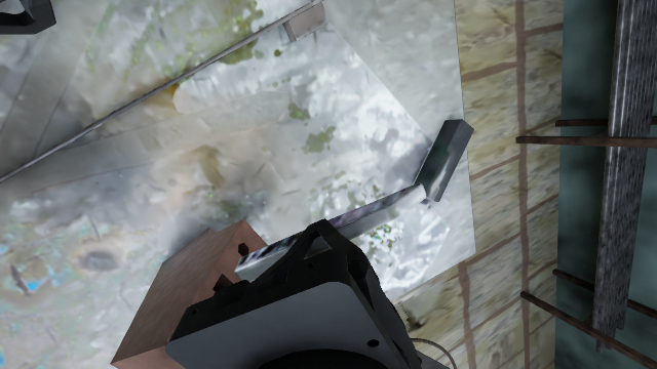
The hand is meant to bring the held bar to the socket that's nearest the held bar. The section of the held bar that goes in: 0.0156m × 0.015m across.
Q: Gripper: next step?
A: Tilt the held bar's rear end 8° toward the camera, pivoting on its leading end. Shift the held bar 0.6 cm down in the image and 0.9 cm away from the camera. Then push it straight in.
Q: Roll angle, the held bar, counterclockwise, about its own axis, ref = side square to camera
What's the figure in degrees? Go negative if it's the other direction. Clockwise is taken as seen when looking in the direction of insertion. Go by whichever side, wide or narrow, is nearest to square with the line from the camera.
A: 34
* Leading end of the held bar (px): (242, 270)
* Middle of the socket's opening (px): (223, 286)
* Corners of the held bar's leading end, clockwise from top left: (239, 257), (250, 269), (245, 284), (233, 271)
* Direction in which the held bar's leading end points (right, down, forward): [-0.89, 0.42, 0.19]
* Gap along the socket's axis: 3.2 cm
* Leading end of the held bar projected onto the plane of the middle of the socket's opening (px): (213, 283)
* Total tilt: 8°
